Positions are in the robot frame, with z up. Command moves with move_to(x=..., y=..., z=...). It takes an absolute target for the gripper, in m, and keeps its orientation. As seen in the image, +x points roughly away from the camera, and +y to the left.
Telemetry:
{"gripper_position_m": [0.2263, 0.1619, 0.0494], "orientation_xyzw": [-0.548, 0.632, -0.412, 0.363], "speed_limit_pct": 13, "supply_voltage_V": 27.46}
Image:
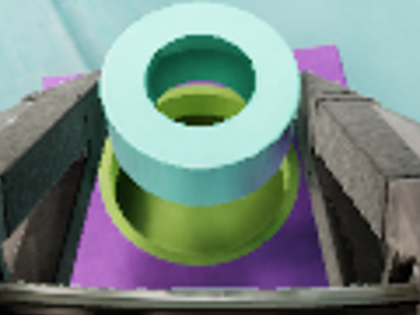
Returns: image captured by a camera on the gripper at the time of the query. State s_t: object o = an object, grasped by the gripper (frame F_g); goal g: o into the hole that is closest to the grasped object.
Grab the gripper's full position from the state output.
[0.2263, 0.1619, 0.0494]
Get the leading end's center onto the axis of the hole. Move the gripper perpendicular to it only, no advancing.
move_to(x=0.2214, y=0.1634, z=0.0494)
